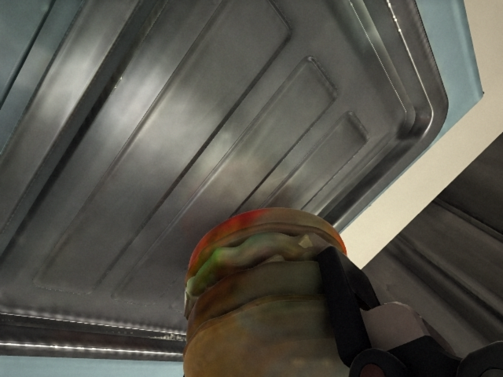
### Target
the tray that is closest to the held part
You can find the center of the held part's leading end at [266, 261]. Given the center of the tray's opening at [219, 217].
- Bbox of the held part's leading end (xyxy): [193, 205, 336, 300]
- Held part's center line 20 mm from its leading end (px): [273, 297]
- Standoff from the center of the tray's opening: 9.9 mm
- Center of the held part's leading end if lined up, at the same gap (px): [224, 231]
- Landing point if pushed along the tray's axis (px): [260, 247]
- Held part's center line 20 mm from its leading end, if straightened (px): [283, 294]

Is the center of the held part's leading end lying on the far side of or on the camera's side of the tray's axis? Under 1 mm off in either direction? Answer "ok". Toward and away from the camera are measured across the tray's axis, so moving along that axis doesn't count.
Far side

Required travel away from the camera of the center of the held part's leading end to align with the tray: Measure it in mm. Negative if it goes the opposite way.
-31.6

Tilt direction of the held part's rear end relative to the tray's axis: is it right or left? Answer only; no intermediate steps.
Left

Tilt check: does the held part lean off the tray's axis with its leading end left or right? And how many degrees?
13 degrees right
